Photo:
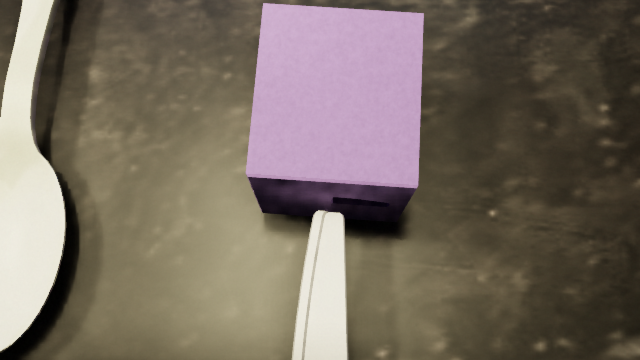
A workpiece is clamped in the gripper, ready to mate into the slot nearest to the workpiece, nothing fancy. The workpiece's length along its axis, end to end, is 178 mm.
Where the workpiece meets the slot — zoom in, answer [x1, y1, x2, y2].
[220, 150, 430, 360]
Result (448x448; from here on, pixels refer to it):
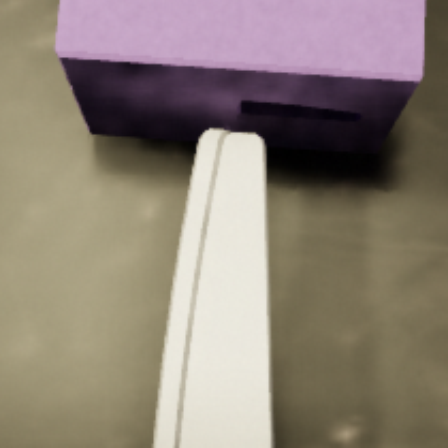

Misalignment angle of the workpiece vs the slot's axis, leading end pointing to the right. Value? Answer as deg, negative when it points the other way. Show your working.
Leading end at (232, 133)
20 mm back along its center line: (219, 322)
If it were straight, that would be at (220, 322)
The difference has a component of 0.7 px to the left
At about 9.66 px/mm, that's 0.7 / 9.66 = 0.1 mm
Its tail end leans asin(0.1 / 20) = 0° that way
So: 0

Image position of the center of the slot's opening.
(299, 111)

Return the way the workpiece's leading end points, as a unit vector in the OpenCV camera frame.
[0.07, -0.96, 0.26]

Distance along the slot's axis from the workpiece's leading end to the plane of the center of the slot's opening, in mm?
2.6 mm

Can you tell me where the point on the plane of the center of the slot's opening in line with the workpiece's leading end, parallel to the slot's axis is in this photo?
(234, 110)
